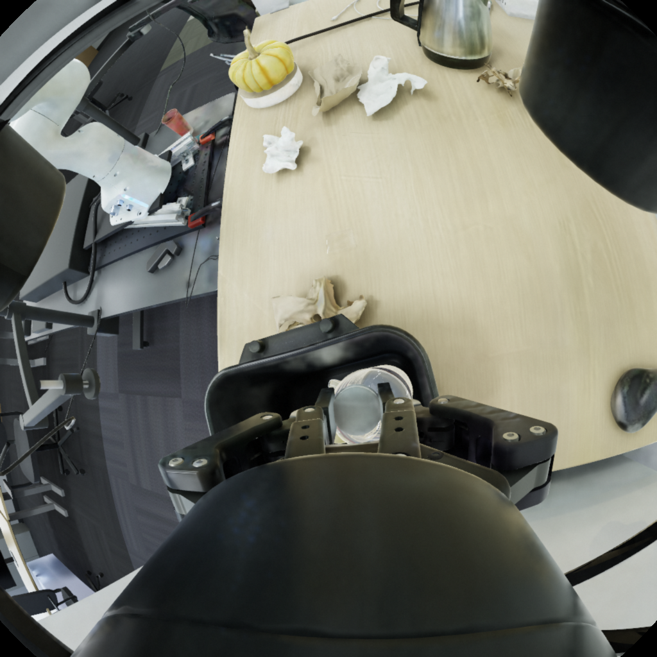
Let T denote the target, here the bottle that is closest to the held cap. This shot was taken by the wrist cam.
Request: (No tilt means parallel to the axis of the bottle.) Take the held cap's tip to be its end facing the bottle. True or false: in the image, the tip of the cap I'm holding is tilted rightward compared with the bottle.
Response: False
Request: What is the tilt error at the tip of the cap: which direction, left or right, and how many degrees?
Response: Left, 9°
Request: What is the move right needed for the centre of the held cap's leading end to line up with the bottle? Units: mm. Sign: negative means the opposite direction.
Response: -0.3
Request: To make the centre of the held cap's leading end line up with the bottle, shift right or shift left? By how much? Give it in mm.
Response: 0.3 mm left
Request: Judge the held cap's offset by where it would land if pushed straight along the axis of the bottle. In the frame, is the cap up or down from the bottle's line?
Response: It's up from the line in the frame.
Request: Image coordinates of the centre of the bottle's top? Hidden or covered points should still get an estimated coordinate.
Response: (359, 422)
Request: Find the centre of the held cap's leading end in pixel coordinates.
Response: (357, 409)
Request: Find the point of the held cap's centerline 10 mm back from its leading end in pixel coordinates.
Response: (356, 411)
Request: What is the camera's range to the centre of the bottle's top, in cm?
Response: 18.8 cm
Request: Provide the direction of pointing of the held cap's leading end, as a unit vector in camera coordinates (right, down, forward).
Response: [0.12, 0.15, 0.98]
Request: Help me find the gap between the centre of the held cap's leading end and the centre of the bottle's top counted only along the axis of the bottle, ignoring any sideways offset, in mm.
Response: 9.7
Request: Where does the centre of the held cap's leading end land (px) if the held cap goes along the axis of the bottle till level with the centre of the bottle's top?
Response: (360, 406)
